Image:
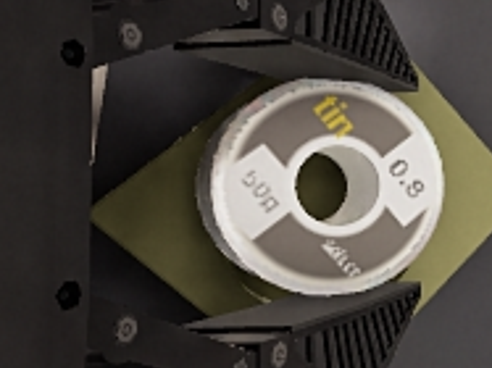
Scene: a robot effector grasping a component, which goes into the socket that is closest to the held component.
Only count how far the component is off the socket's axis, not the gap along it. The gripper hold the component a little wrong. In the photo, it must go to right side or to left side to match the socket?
Right side
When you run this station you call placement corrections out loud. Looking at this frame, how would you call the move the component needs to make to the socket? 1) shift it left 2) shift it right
2
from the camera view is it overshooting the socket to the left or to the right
to the left
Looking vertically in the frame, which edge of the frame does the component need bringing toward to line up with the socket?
The bottom edge
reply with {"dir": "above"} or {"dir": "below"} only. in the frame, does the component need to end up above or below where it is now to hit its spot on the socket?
{"dir": "below"}
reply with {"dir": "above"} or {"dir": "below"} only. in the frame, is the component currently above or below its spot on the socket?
{"dir": "above"}
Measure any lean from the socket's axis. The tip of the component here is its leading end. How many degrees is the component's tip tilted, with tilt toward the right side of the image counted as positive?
-2°
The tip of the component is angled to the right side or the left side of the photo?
It is angled to the left side.
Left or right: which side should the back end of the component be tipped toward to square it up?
Left
